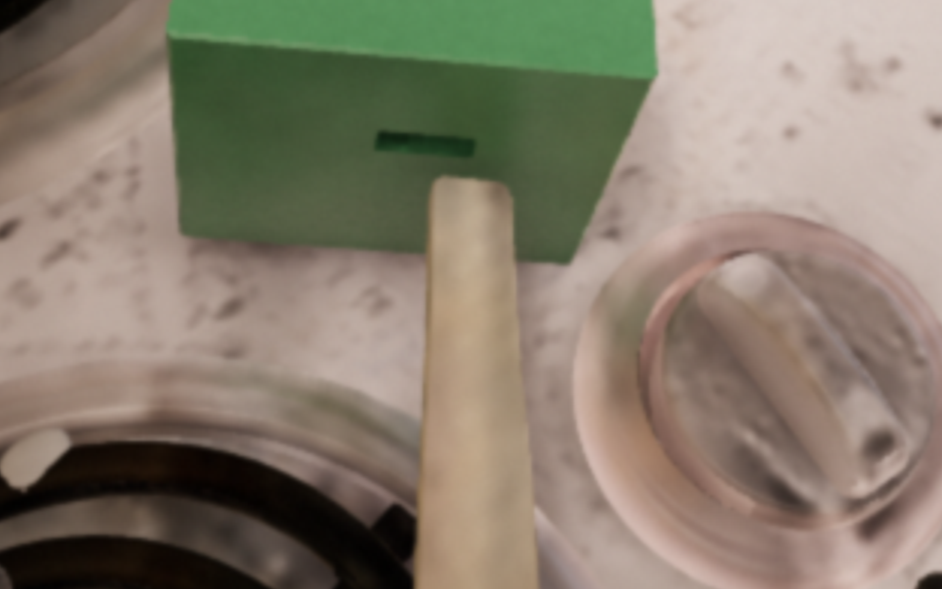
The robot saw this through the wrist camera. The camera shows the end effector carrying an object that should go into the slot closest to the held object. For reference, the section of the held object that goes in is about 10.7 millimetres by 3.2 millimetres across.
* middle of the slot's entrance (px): [425, 144]
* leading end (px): [470, 186]
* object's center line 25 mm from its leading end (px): [467, 361]
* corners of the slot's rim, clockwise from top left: [377, 130], [477, 138], [472, 158], [374, 150]
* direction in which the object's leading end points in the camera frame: [0.01, -0.73, 0.68]
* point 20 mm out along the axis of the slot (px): [419, 293]
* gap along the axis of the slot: 2 mm
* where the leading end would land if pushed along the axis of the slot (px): [470, 171]
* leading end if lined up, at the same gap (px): [424, 160]
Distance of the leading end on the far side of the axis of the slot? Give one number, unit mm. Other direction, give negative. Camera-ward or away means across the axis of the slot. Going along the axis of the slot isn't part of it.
7
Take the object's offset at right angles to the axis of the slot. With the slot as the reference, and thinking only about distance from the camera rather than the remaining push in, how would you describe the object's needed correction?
Closer to the camera
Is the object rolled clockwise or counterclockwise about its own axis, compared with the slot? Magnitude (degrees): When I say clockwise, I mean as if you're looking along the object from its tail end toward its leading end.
0.5° clockwise
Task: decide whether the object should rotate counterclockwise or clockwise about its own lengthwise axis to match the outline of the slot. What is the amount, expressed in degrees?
0.5° counterclockwise
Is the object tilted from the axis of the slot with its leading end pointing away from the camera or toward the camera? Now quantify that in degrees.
7.7° away
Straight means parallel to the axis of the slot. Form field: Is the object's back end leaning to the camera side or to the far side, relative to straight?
The back end leans 7.7° to the camera side.
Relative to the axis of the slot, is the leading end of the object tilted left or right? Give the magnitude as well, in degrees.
0.2° left
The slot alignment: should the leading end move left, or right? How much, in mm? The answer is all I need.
6 mm left
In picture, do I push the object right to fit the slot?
No
